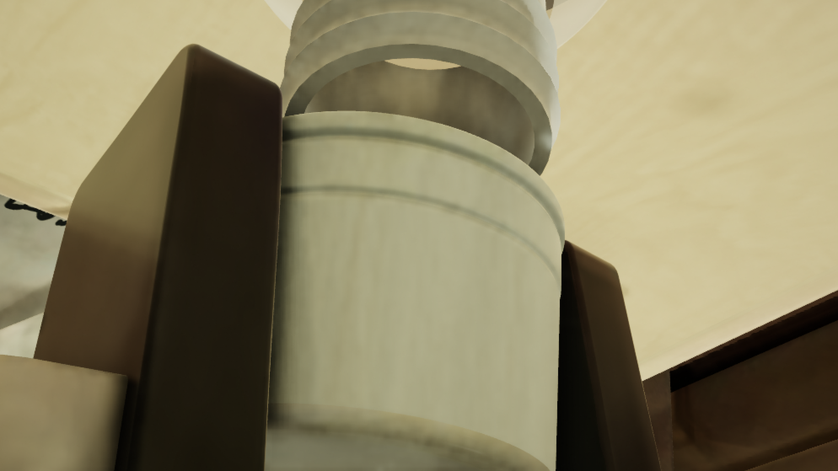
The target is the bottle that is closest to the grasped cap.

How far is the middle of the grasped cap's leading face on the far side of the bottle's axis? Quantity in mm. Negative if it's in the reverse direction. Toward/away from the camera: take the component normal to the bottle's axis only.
-0.1
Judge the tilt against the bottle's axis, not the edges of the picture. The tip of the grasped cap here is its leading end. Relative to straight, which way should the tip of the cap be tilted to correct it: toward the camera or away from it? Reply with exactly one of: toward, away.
away
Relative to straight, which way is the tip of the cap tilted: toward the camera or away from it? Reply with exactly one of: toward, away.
toward
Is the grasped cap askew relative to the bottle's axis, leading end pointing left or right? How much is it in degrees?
right, 1 deg
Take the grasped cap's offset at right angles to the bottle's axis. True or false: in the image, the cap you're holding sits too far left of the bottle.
True
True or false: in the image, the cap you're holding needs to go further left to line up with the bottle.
False
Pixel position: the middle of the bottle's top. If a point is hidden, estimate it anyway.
(417, 144)
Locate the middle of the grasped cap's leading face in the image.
(377, 222)
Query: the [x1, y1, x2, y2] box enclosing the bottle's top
[282, 43, 552, 224]
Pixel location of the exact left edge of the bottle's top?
(282, 133)
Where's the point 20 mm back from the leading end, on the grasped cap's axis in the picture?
(350, 447)
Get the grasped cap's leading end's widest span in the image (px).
376 px
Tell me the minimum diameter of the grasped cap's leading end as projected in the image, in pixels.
191 px
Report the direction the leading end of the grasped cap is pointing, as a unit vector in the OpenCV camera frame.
[0.08, -0.86, 0.50]
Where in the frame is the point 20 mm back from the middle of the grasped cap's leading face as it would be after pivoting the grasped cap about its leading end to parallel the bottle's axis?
(357, 438)
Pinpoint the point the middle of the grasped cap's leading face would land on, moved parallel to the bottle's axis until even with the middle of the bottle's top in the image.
(385, 141)
